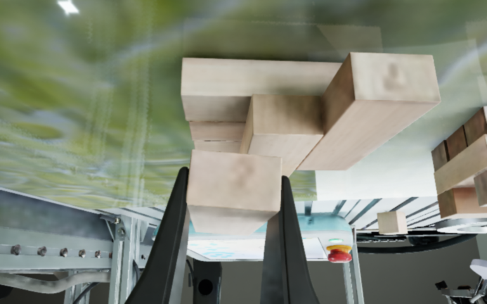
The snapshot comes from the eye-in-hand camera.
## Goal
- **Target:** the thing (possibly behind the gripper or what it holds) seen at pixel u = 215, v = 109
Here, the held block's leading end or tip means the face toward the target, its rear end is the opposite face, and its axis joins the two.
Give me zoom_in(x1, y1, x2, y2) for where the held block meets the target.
zoom_in(140, 50, 330, 240)
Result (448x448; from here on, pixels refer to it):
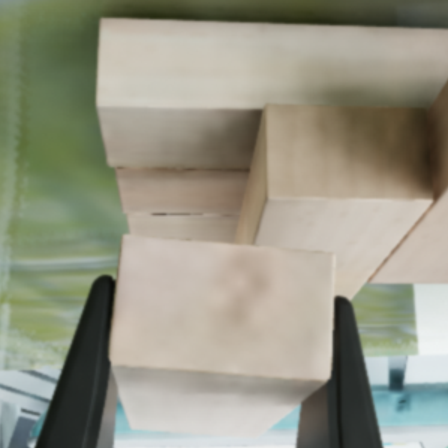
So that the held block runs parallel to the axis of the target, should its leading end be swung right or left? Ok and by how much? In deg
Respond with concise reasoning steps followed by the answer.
Leading end at (210, 314)
10 mm back along its center line: (205, 380)
If it were straight, that would be at (210, 380)
The difference has a component of 4.9 px left
At about 6.72 px/mm, that's 4.9 / 6.72 = 0.7 mm
Its rear end leans asin(0.7 / 10) = 4° that way, so its leading end points right
Final answer: left, 4°
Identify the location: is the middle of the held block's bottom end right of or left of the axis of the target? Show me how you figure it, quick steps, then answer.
Leading end at (210, 314), target at (179, 140)
Gap along the axis ≈ 28.1 mm
Pushed straight on, it lands at (211, 145)
Its miss has a component of 32.2 px right
Scale that way ≈ 6.22 px/mm
Offset = 32.2 / 6.22 = 5.2 mm
Final answer: right
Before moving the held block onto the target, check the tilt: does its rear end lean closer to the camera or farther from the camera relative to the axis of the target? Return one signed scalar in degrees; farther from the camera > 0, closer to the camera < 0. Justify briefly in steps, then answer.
If it were straight, the held block would be seen about 78° from end-on
It's seen about 77° from end-on
Its rear end leans 78 - 77 = 1° closer to the camera, so its leading end points farther from the camera
Final answer: -1
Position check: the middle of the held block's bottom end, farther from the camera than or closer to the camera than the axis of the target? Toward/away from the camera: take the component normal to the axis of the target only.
farther
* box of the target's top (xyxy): [93, 103, 265, 171]
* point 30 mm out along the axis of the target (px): (176, 324)
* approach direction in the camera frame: [-0.01, -0.95, 0.30]
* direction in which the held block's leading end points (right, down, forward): [0.06, -0.95, 0.31]
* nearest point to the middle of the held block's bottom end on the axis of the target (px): (176, 312)
